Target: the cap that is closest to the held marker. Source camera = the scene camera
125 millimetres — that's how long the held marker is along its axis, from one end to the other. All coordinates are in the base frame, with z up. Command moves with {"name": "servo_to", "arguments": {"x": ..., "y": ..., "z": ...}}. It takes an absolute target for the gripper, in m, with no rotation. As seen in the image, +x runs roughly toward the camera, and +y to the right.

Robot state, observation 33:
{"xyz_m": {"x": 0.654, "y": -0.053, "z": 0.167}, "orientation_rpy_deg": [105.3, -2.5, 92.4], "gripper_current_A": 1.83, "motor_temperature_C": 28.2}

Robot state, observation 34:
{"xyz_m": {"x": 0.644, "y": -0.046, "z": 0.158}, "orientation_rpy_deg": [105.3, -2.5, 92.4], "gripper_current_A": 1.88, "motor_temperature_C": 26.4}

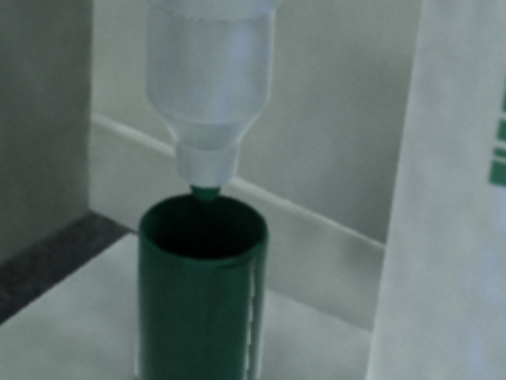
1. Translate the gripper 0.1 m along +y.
{"name": "servo_to", "arguments": {"x": 0.644, "y": 0.054, "z": 0.158}}

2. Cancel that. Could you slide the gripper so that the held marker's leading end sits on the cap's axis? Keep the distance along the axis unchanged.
{"name": "servo_to", "arguments": {"x": 0.643, "y": -0.046, "z": 0.158}}

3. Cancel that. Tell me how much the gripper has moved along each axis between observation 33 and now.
{"x": -0.010, "y": 0.007, "z": -0.009}
